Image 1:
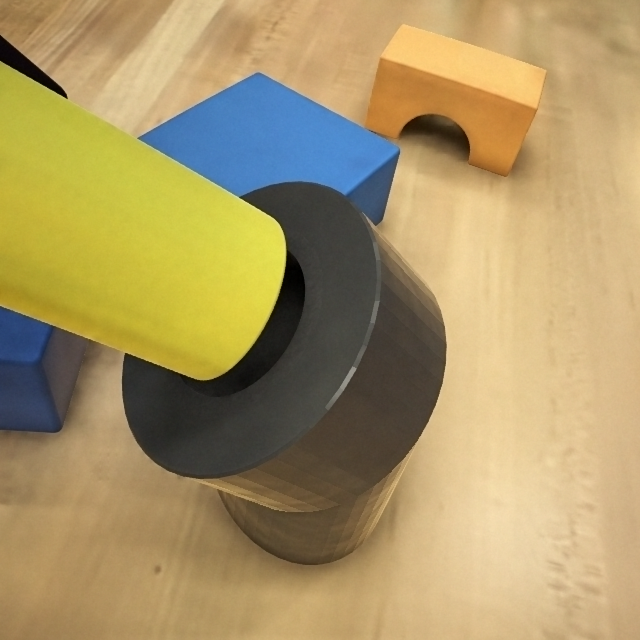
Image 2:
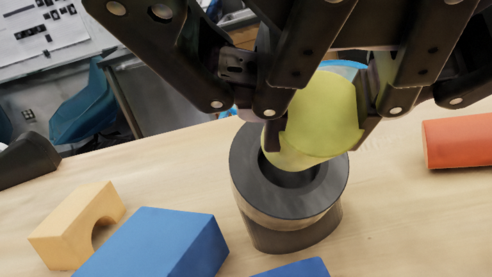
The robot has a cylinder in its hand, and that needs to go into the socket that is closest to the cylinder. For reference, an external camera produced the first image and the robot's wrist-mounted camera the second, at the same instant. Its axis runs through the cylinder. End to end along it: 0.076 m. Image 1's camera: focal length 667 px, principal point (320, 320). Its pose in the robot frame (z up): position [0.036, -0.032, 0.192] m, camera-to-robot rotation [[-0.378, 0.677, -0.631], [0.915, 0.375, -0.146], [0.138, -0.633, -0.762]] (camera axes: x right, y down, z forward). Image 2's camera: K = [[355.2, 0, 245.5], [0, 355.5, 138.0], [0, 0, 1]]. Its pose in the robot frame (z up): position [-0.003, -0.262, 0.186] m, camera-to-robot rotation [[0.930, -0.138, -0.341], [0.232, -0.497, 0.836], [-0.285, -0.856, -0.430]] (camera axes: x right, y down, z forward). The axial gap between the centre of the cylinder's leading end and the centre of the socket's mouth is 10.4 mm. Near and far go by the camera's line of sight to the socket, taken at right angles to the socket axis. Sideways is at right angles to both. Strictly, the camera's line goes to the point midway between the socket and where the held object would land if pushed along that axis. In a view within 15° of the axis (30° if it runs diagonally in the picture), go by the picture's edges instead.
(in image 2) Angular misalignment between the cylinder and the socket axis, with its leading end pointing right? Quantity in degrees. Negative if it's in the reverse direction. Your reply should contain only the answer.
-5.7

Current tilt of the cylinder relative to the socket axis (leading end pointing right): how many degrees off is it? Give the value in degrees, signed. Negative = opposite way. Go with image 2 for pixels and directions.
-5.7

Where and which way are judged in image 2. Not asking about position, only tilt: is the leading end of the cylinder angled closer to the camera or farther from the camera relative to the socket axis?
Farther

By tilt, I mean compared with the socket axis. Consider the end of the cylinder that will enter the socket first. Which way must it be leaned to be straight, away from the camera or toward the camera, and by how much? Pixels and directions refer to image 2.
Toward the camera, 13.8°

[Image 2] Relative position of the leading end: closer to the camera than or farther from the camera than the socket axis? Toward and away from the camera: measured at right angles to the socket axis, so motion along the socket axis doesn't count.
Farther

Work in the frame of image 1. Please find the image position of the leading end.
(232, 297)

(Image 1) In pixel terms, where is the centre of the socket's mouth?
(236, 316)

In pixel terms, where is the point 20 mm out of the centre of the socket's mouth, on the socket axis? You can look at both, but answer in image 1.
(178, 277)

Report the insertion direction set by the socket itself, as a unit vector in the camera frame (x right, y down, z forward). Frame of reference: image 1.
[0.54, 0.42, 0.73]

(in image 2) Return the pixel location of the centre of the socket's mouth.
(289, 159)

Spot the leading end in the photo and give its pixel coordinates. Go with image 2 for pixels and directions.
(291, 141)

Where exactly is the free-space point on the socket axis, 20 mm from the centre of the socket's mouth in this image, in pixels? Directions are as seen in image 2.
(293, 146)

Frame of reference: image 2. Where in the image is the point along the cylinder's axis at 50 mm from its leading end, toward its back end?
(308, 124)

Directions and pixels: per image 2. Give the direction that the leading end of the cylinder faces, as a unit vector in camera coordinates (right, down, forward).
[-0.03, 0.18, 0.98]

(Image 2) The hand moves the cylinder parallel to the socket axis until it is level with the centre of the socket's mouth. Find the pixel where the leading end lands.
(289, 148)

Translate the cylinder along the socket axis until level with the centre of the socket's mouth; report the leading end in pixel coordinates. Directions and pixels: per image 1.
(261, 317)

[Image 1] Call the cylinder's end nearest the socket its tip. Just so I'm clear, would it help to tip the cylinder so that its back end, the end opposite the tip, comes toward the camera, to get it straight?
Yes

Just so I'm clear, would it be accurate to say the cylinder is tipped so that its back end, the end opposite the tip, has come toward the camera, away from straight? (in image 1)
No
